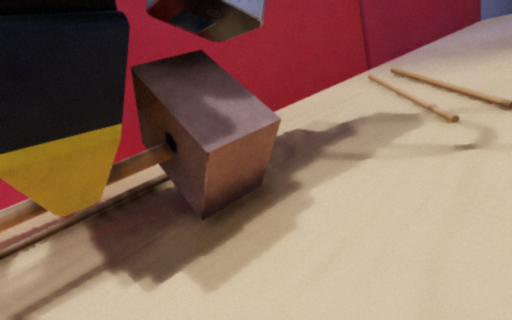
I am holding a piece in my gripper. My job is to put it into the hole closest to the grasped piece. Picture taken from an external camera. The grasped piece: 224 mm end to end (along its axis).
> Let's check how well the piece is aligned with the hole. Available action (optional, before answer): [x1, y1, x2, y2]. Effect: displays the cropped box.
[100, 100, 200, 200]
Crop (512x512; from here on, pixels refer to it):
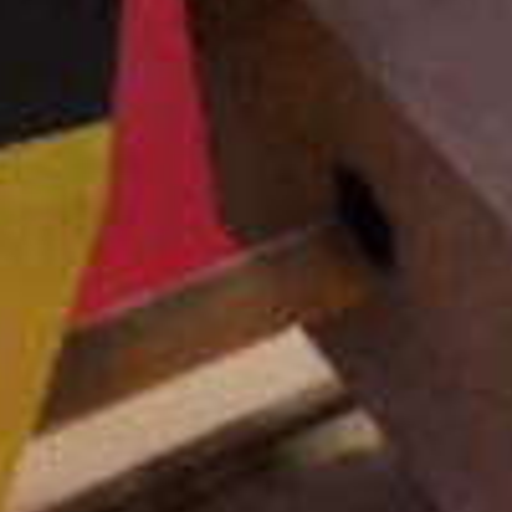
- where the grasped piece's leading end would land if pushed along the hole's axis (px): (367, 248)
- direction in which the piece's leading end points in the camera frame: [0.74, -0.40, 0.54]
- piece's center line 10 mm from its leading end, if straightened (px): (244, 300)
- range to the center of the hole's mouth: 14.1 cm
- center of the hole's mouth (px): (364, 218)
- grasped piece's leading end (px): (350, 256)
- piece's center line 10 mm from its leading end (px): (245, 300)

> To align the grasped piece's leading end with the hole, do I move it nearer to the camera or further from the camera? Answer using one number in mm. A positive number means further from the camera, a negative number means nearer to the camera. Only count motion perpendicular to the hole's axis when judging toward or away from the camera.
-2.6

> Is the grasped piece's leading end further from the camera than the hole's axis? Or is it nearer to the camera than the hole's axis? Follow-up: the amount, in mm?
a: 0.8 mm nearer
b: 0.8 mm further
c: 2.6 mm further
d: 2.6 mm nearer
c
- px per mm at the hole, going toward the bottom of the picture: 11.5
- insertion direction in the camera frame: [0.75, -0.40, 0.53]
